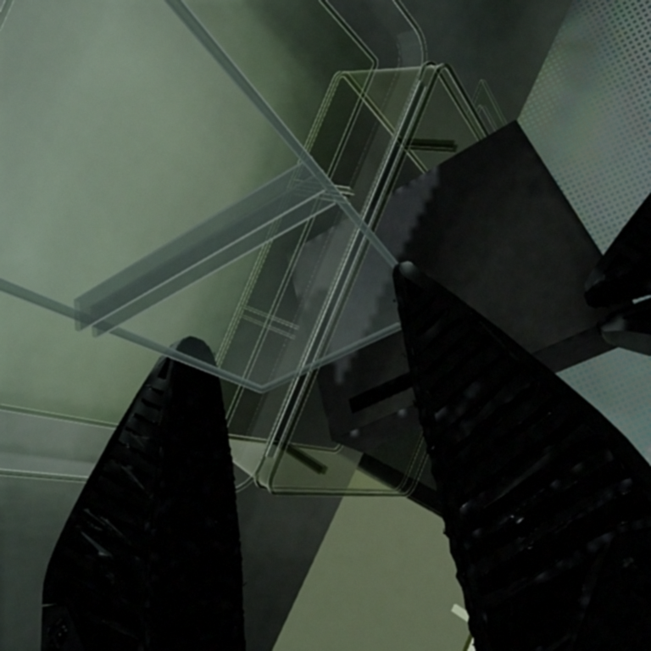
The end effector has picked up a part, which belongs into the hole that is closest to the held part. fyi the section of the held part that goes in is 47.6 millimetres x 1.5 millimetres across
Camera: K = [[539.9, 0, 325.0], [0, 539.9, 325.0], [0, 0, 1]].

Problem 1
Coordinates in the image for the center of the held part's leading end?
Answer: (343, 352)
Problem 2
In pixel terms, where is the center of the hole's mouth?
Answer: (419, 375)
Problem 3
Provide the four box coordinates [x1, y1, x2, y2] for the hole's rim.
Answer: [348, 334, 498, 413]
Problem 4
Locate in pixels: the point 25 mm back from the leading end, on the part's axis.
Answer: (290, 317)
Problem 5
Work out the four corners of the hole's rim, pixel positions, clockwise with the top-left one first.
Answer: (348, 399), (491, 334), (498, 348), (352, 413)
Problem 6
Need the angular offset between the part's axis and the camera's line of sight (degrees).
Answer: 30
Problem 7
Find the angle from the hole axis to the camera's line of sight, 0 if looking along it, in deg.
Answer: 27
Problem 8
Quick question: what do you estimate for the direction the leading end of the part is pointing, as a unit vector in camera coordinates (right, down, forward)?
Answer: [0.45, 0.32, 0.83]
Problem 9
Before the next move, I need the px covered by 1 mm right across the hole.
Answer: 3.0
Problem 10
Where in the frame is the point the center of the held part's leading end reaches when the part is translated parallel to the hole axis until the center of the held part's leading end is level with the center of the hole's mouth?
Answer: (420, 404)
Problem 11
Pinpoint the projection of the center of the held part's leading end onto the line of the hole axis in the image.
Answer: (343, 316)
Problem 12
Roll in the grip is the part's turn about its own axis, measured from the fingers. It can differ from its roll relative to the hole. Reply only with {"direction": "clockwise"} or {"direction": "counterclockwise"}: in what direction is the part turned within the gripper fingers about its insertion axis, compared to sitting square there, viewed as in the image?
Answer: {"direction": "counterclockwise"}
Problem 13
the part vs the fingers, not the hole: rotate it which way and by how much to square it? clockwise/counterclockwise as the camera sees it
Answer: clockwise, 9°
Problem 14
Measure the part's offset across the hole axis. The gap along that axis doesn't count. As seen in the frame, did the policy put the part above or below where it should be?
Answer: Below
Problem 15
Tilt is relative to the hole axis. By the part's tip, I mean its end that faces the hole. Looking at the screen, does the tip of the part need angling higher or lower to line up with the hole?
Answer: Lower
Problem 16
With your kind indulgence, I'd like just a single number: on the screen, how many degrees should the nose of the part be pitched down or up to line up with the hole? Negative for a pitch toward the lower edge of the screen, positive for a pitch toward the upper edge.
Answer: -3°
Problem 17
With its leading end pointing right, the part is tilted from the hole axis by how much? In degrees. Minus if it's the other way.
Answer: -3
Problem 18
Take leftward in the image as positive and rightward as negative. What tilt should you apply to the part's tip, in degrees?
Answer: -3°
